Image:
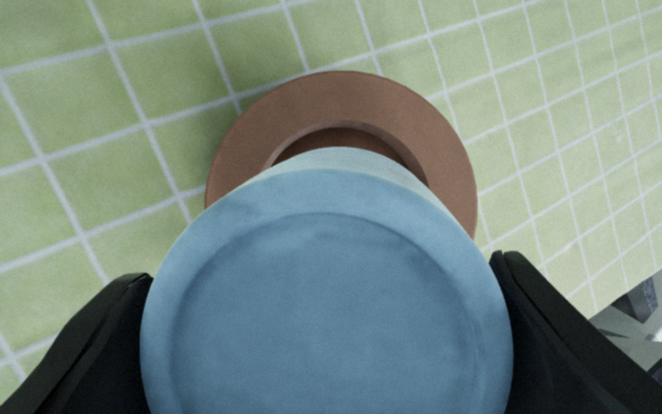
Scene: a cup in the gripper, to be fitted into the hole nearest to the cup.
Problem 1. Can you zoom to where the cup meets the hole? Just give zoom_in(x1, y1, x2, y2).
zoom_in(140, 54, 500, 414)
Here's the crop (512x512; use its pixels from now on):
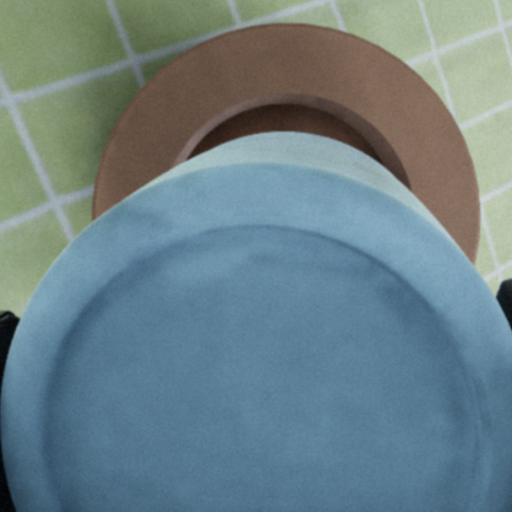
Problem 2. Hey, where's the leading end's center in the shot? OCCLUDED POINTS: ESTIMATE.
(282, 288)
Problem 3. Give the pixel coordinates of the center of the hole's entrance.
(288, 222)
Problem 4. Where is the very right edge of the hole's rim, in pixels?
(415, 221)
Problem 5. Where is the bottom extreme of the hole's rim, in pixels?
(288, 348)
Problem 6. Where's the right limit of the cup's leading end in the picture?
(440, 290)
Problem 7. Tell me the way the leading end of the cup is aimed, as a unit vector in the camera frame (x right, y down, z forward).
[0.05, -0.07, 1.00]
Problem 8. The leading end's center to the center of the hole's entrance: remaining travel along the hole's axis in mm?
Unclear from nearly end-on: about 29 to 47 mm. A look from the side would help.
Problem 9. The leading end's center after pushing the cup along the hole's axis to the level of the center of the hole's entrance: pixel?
(276, 266)
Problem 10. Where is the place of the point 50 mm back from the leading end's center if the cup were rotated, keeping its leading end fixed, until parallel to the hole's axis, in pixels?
(299, 349)
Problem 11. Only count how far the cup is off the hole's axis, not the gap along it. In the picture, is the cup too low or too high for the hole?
It's too low in the picture.
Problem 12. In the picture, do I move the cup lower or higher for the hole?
Move it higher in the picture.
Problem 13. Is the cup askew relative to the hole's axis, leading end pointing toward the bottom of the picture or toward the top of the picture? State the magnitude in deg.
Down, 0.1°
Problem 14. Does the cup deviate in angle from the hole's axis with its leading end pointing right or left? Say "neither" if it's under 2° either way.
Right
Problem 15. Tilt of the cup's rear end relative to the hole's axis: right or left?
Left
